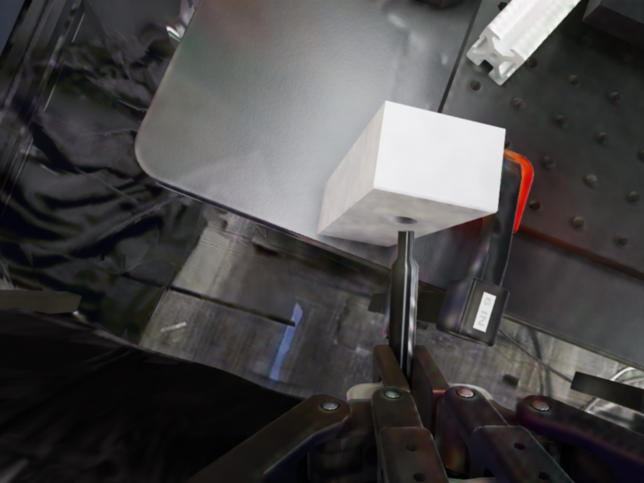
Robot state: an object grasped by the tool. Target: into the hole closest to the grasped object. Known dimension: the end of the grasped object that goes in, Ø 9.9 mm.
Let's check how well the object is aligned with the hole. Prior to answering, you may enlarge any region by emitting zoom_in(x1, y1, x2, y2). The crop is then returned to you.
zoom_in(360, 200, 490, 330)
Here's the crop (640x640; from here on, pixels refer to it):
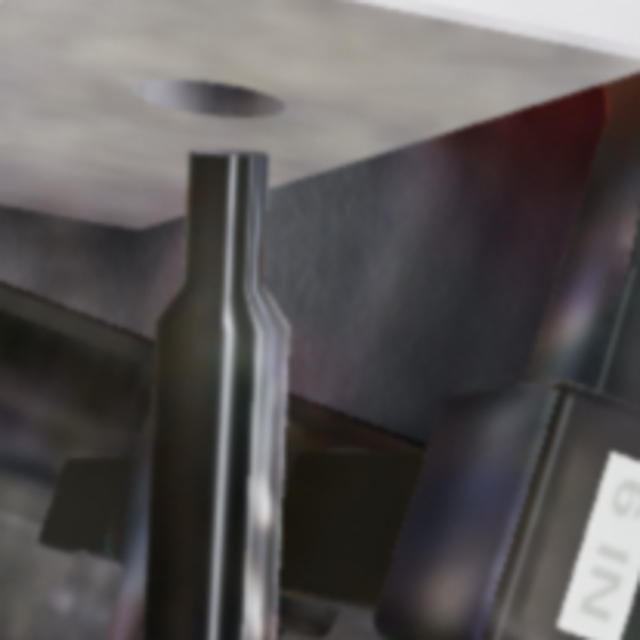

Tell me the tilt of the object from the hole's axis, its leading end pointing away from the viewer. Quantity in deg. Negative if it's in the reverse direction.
-15

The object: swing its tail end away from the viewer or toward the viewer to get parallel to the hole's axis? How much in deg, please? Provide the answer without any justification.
15 degrees toward

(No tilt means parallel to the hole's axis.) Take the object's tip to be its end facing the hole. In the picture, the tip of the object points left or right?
left

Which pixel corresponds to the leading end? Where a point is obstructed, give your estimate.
[228, 152]

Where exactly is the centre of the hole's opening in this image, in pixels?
[208, 99]

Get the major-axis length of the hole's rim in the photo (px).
155

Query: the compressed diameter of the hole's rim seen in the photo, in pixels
33

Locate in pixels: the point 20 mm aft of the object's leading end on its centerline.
[218, 413]

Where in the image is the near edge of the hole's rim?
[210, 81]

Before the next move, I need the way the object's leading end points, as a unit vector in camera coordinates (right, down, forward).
[0.02, -0.99, -0.10]

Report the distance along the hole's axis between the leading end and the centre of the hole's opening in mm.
4.0 mm

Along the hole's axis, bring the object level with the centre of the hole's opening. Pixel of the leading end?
[235, 100]
